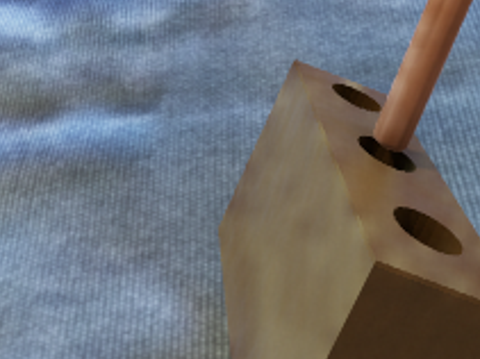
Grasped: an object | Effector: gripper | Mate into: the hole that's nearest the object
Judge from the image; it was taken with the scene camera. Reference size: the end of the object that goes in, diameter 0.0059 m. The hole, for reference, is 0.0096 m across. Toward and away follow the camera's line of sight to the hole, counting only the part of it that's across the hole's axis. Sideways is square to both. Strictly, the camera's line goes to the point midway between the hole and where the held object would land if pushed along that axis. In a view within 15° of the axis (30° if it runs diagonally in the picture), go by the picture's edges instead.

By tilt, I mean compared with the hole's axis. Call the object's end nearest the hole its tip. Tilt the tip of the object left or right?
Left
